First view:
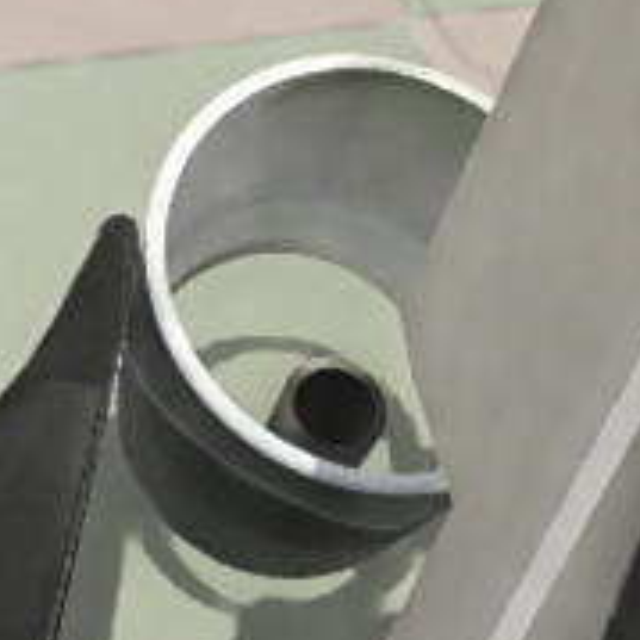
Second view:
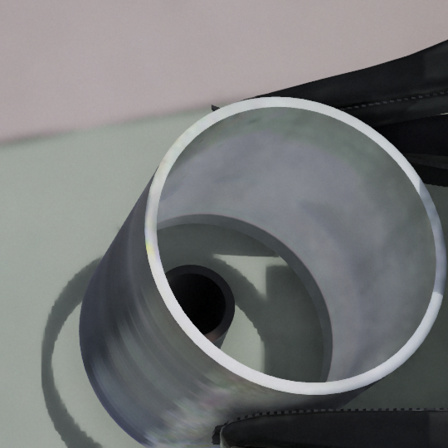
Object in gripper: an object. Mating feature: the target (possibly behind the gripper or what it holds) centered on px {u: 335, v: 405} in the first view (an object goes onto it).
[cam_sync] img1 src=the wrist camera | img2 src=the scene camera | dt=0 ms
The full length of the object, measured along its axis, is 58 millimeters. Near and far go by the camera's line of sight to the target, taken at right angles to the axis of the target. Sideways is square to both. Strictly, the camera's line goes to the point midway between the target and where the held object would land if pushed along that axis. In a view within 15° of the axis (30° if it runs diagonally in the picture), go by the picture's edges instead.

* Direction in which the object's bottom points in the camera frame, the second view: [-0.23, 0.38, 0.90]
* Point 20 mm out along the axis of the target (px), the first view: [366, 349]
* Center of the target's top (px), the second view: [192, 304]
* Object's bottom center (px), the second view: [207, 337]
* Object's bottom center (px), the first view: [288, 399]
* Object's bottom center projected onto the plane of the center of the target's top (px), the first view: [280, 413]
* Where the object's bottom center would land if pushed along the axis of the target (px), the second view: [204, 345]
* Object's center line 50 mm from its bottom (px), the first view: [366, 279]
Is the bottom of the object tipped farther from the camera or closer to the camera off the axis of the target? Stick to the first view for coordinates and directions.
Farther
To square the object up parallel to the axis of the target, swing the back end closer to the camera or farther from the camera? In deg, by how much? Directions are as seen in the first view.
Farther, 8 deg
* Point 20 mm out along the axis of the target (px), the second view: [204, 270]
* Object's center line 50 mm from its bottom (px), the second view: [284, 255]
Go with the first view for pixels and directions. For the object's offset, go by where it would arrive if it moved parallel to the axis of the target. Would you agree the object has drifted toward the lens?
Yes
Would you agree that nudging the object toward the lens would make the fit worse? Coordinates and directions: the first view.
Yes
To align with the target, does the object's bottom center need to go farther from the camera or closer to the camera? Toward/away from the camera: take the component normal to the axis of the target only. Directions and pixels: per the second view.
Farther
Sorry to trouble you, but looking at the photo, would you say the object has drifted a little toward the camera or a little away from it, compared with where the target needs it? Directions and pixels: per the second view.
toward
